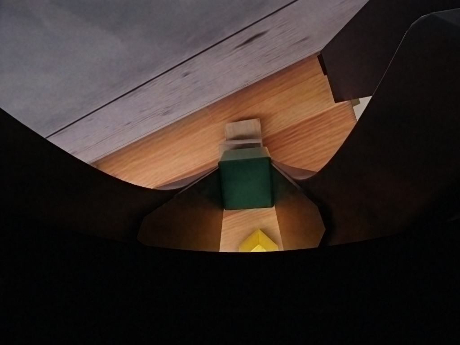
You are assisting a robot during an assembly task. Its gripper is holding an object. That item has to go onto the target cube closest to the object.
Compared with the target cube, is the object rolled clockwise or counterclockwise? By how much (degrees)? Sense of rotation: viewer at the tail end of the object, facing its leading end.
2° counterclockwise
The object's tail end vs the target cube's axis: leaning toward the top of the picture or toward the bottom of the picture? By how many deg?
5° down
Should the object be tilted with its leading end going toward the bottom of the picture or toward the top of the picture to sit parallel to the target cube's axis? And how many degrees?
5° down
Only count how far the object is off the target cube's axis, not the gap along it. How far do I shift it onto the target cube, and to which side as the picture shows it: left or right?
5 mm to the left
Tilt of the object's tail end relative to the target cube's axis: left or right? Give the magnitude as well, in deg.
2° right
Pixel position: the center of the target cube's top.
[240, 165]
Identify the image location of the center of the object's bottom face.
[247, 169]
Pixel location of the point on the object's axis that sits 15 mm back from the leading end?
[246, 177]
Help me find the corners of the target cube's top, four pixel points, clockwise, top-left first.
[218, 144], [260, 142], [262, 185], [221, 186]
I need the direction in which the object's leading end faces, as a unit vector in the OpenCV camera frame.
[0.08, -0.32, 0.94]
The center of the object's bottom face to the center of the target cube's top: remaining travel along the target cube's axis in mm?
Hard to tell when looking along the axis: roughly 0 to 10 mm. A look from the side would settle it.
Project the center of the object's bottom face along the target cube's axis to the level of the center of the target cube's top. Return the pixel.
[247, 168]
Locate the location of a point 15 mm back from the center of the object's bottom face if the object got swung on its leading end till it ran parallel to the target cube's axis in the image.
[246, 175]
